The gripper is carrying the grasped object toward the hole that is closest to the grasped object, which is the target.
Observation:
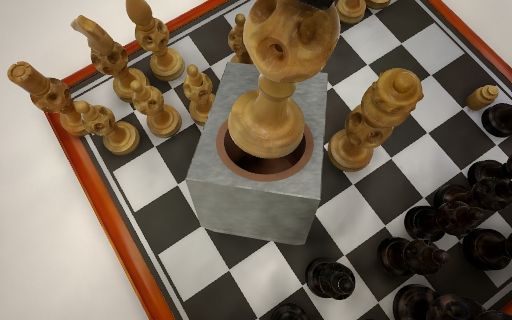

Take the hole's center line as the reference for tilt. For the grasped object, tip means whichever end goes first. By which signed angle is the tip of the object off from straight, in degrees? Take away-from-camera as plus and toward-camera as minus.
+4°
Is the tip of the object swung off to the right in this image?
No.
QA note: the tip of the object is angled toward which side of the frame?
Left
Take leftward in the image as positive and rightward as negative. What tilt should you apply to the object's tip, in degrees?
-8°
